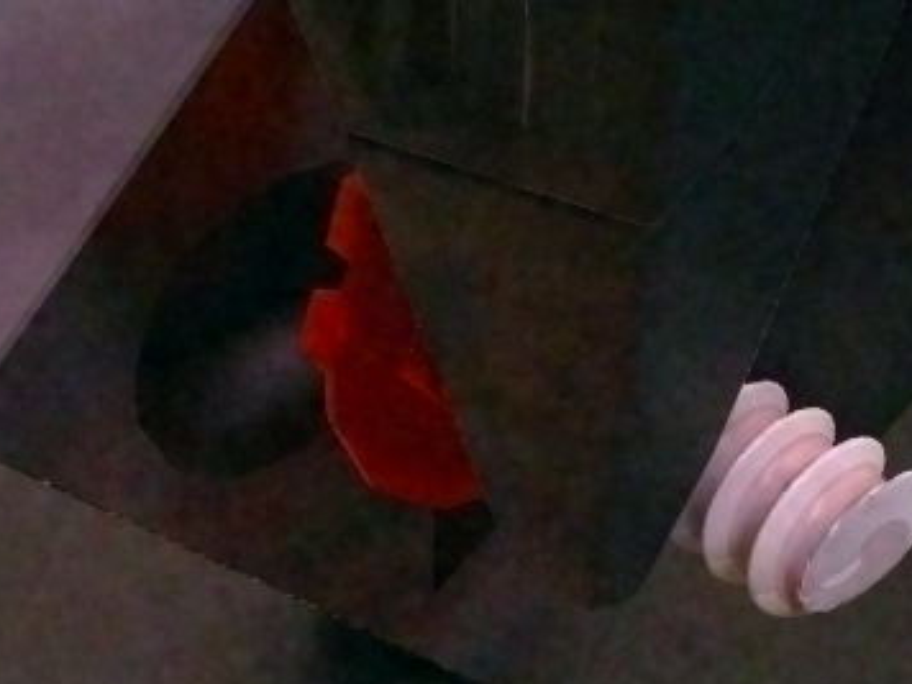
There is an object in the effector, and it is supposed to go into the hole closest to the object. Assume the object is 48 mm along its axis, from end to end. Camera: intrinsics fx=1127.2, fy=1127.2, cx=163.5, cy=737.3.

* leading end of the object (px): (429, 272)
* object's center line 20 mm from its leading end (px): (569, 364)
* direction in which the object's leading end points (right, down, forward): [-0.39, -0.64, 0.67]
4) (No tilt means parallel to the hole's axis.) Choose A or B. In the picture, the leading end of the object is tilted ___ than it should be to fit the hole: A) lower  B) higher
A
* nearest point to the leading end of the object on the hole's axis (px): (355, 404)
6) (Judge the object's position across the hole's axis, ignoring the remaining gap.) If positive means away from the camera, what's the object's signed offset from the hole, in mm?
-4.1 mm
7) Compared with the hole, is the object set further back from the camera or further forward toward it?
Further forward
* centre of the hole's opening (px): (282, 336)
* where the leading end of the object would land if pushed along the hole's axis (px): (346, 206)
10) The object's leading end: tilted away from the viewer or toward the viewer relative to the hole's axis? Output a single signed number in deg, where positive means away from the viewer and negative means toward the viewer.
12
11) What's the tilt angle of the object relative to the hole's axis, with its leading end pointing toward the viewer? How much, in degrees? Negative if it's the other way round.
-12
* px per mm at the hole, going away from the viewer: 6.4
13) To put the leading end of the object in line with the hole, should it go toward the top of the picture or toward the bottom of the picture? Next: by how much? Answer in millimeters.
12.8 mm down
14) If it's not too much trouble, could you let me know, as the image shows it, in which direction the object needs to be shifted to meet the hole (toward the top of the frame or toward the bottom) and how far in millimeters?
Toward the bottom of the frame, 12.8 mm
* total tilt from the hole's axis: 12 degrees
